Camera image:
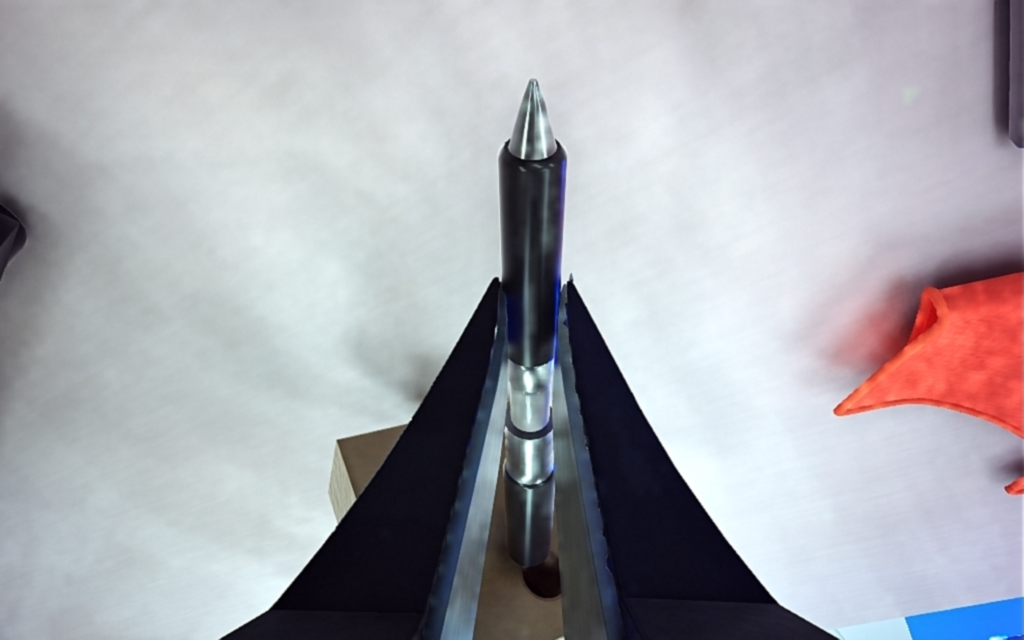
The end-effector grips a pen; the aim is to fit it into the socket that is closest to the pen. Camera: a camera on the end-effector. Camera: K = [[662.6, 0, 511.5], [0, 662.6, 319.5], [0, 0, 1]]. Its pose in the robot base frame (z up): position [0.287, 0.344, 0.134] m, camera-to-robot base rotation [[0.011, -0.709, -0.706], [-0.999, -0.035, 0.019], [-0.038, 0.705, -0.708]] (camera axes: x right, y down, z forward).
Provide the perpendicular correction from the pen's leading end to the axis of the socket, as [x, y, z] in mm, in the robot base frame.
[-1.3, -4.9, 6.0]
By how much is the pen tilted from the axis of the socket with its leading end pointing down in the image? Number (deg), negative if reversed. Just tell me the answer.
+1
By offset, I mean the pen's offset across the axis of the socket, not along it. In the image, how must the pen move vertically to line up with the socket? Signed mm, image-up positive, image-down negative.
-6.2 mm
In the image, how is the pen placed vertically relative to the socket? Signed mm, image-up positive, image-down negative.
+6.2 mm
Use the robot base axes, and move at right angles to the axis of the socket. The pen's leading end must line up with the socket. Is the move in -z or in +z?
+z
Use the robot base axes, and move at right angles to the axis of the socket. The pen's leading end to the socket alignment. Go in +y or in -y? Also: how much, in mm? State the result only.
-y, 4.9 mm
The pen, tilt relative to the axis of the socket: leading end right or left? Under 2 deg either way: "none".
right
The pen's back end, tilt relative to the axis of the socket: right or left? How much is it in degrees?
left, 16 deg
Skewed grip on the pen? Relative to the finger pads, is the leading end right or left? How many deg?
0 deg
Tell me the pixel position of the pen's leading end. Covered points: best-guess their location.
(528, 547)
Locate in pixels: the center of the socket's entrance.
(544, 574)
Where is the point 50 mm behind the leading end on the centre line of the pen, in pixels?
(529, 438)
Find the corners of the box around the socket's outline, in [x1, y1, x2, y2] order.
[522, 551, 567, 598]
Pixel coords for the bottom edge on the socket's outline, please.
(545, 598)
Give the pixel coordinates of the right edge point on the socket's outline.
(567, 577)
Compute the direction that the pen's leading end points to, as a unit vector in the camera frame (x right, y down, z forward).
[0.01, 0.71, 0.71]
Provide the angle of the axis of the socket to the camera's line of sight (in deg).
30 deg
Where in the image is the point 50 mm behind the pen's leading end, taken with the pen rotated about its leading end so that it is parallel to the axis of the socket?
(595, 445)
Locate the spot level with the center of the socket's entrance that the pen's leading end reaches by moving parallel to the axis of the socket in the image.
(527, 549)
